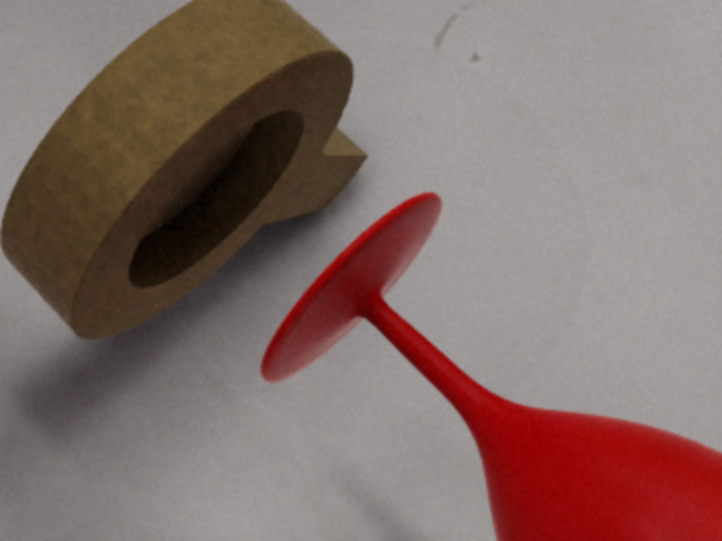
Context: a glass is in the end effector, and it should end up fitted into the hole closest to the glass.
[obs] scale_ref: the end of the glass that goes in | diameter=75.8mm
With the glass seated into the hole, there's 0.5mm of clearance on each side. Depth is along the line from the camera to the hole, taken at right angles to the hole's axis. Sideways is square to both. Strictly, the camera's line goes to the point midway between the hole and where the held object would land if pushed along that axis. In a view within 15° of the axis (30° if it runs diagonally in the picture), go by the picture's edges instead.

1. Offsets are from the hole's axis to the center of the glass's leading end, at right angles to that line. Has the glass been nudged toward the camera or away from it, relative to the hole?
Toward it

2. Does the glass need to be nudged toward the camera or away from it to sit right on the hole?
Away from it

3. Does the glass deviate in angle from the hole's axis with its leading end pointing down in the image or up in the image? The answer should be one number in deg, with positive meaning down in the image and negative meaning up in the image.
1

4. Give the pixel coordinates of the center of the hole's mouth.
[218, 200]

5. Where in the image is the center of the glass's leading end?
[349, 285]

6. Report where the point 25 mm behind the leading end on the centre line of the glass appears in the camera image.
[411, 344]

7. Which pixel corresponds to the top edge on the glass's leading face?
[436, 193]

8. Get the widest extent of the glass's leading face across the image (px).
252

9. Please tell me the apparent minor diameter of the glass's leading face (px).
55

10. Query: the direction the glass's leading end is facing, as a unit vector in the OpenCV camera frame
[-0.65, -0.62, 0.44]

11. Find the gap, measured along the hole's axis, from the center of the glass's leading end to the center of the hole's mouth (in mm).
50.8

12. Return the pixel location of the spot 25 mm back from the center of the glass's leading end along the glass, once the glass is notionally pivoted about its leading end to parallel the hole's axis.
[411, 345]

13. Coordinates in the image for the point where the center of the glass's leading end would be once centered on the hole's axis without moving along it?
[332, 312]

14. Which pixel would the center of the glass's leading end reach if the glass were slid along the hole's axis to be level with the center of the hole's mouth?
[231, 172]
